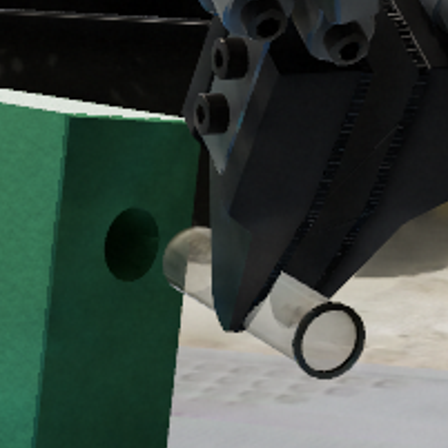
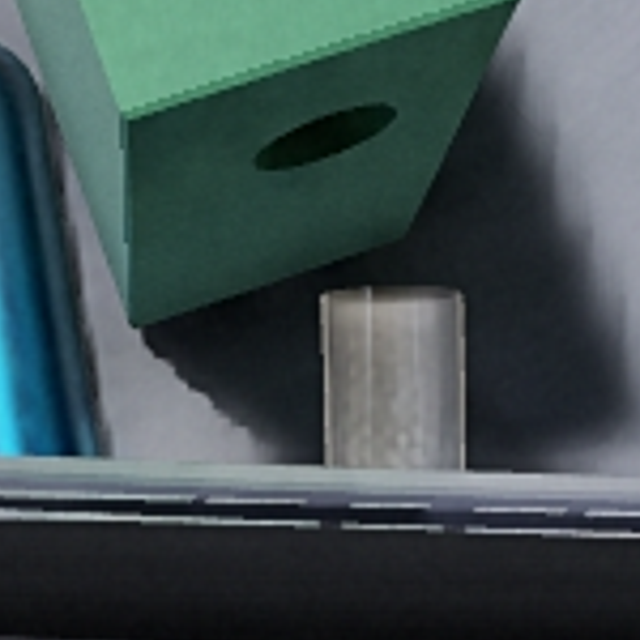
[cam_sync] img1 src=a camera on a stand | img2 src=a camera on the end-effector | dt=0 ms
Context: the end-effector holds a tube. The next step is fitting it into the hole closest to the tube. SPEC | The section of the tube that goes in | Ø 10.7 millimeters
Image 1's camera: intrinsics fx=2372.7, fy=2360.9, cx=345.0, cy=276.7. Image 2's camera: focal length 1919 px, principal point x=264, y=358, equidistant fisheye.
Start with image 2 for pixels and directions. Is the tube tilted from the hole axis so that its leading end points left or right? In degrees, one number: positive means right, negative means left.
19

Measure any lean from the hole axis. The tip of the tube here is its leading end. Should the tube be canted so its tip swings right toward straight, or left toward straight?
Left

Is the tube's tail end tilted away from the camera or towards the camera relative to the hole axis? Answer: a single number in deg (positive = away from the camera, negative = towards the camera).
3

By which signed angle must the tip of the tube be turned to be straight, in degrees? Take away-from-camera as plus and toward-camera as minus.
+3°

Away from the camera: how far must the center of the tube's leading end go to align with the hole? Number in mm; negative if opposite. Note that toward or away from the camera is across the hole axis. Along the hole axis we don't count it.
0
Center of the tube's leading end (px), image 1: x=194, y=259
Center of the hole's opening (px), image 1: x=132, y=244
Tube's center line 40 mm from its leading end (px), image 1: x=316, y=333
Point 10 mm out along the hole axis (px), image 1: x=176, y=254
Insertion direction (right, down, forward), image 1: [-0.75, -0.16, 0.64]
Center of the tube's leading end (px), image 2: x=391, y=294
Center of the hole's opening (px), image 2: x=325, y=138
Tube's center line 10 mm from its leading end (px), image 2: x=394, y=424
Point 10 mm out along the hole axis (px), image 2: x=370, y=255
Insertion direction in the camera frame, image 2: [-0.34, -0.92, 0.17]
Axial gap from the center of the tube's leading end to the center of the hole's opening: 13 mm
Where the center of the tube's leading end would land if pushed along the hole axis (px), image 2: x=331, y=137
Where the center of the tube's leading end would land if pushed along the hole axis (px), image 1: x=134, y=246
